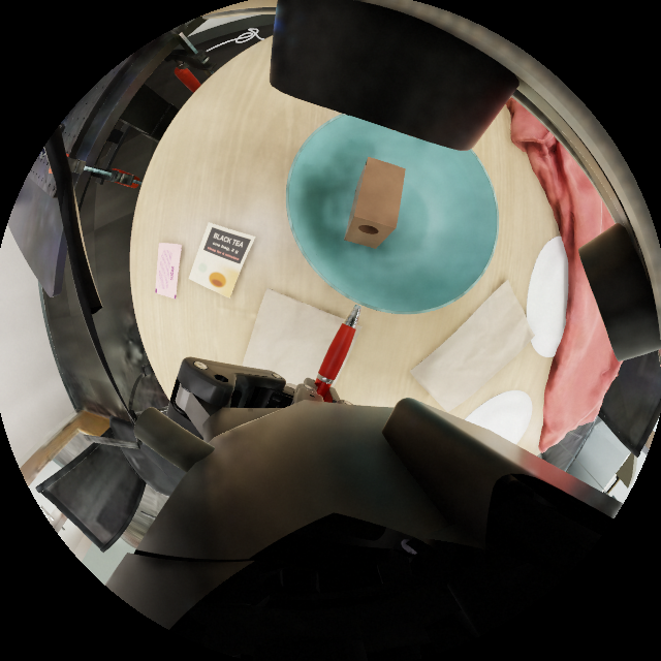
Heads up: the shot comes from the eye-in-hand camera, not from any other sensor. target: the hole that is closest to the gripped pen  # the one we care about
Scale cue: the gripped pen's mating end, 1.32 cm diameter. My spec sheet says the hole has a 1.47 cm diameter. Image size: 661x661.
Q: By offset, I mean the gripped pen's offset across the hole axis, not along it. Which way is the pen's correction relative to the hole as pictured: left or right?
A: Left
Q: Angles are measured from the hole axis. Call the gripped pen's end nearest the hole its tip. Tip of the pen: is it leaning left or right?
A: Right.
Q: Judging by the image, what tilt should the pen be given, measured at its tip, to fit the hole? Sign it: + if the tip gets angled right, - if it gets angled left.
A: -11.2°
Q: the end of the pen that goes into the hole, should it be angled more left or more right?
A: left
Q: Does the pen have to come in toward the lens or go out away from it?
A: out
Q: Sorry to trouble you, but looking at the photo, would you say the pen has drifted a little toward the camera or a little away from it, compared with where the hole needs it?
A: toward
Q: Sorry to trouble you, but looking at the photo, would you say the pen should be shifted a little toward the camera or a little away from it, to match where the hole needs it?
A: away
